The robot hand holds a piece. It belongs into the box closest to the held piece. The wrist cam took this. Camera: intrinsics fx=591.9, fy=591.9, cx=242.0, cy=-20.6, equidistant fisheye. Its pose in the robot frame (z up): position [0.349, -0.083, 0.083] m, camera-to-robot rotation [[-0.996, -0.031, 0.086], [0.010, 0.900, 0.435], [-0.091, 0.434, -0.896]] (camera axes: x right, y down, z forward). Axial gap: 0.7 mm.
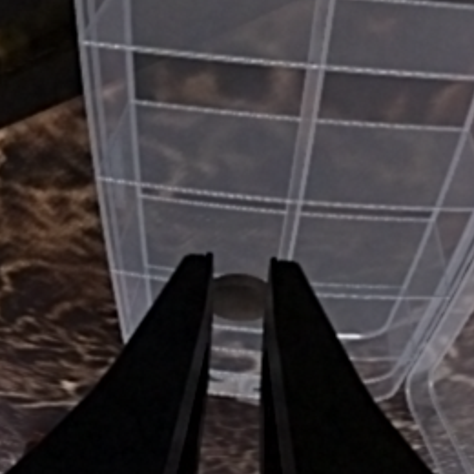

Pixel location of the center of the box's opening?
[196, 242]
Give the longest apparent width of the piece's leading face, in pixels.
69
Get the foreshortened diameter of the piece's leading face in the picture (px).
37
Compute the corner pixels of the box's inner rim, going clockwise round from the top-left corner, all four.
[100, 179], [297, 203], [281, 291], [114, 270]
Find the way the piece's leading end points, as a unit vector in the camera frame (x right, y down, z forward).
[0.07, -0.44, 0.89]
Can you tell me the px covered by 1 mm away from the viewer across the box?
3.7
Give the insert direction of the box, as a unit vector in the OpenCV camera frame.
[0.09, -0.43, 0.90]
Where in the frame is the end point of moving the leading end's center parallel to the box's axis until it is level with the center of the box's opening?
[240, 284]
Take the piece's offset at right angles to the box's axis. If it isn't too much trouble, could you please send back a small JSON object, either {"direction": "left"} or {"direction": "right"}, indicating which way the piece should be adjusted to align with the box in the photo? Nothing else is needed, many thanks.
{"direction": "left"}
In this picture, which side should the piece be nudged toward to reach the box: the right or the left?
It should be nudged toward the left.
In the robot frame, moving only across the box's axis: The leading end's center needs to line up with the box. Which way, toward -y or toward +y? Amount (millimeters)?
11.3 mm -y
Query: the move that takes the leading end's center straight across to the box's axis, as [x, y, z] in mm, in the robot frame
[7.0, -11.3, 0.0]
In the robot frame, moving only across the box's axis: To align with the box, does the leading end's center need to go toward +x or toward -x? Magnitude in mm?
7.0 mm +x
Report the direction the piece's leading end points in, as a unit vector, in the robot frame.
[0.03, -0.01, -1.00]
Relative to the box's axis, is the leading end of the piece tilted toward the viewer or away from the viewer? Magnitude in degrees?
0 deg
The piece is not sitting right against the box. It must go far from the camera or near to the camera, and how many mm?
Near to the camera, by 10.4 mm.
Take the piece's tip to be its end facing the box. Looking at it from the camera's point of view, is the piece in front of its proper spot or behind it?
behind
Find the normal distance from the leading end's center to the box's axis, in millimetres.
13.3
